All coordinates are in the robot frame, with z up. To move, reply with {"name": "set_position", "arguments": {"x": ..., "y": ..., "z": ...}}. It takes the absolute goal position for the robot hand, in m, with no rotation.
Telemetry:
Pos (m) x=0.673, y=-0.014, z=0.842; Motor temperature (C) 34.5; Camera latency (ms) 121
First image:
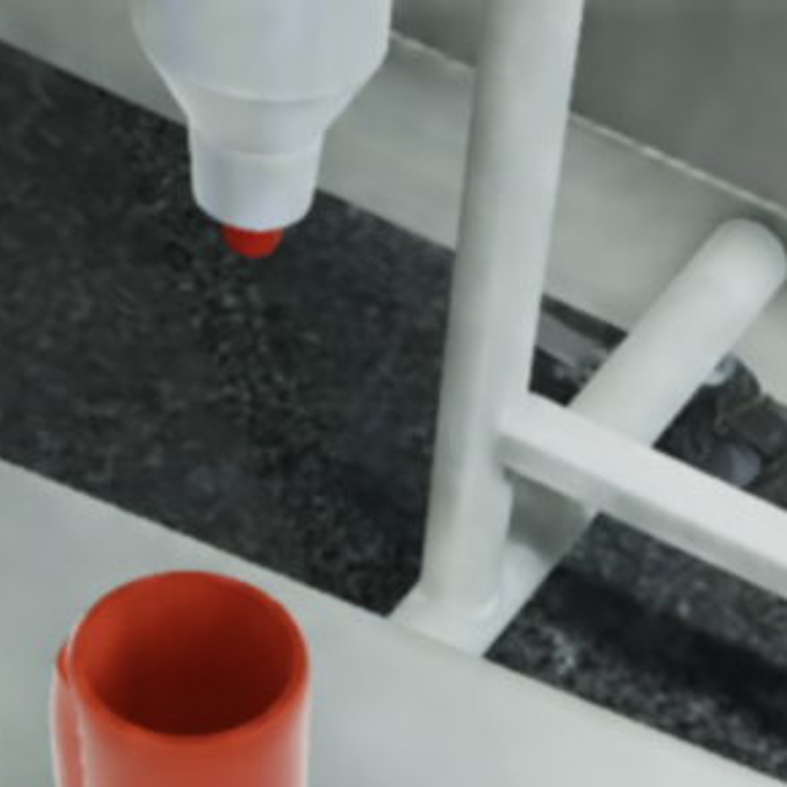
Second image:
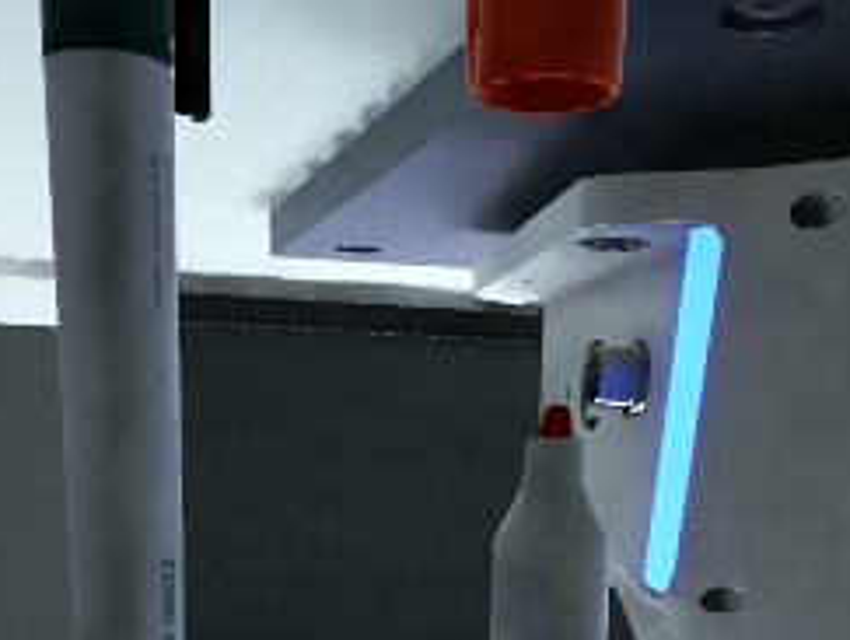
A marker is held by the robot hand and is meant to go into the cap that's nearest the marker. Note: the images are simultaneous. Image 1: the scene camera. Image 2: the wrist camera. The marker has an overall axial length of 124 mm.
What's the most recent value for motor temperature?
34.5 C
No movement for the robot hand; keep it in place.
{"name": "set_position", "arguments": {"x": 0.673, "y": -0.014, "z": 0.842}}
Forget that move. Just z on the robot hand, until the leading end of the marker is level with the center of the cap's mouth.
{"name": "set_position", "arguments": {"x": 0.673, "y": -0.014, "z": 0.808}}
